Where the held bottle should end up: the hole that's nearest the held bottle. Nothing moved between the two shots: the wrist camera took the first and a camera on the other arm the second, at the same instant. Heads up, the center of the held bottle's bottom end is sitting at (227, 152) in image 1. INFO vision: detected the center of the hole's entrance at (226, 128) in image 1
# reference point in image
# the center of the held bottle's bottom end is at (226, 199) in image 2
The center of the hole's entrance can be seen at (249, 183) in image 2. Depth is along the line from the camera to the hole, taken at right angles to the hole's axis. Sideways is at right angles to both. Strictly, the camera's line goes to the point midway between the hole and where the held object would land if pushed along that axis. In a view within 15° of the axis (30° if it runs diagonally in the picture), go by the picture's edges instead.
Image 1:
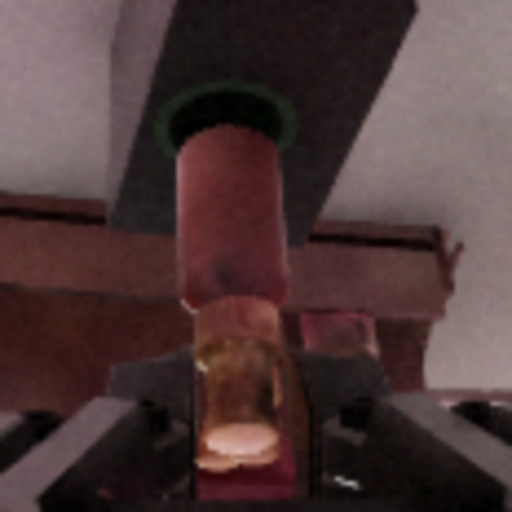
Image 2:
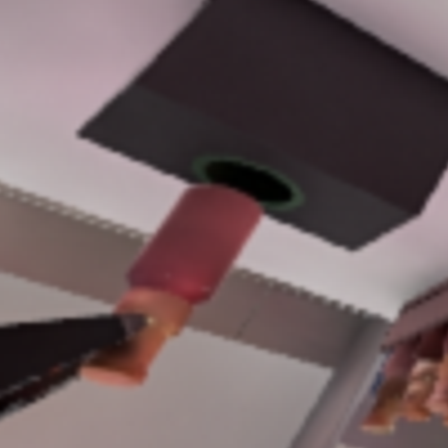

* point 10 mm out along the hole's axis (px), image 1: (228, 170)
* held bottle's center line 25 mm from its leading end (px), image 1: (234, 267)
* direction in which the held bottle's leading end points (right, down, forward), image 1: [-0.04, -0.78, 0.62]
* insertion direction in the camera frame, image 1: [-0.04, -0.75, 0.66]
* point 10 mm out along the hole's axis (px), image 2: (229, 209)
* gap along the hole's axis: 7.3 mm
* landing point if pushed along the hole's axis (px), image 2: (241, 180)
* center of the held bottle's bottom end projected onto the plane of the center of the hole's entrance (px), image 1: (225, 122)
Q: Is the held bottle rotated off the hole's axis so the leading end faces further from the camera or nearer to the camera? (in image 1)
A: nearer
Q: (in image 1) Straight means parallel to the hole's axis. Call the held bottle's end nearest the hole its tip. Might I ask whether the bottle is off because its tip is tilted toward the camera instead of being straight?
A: Yes
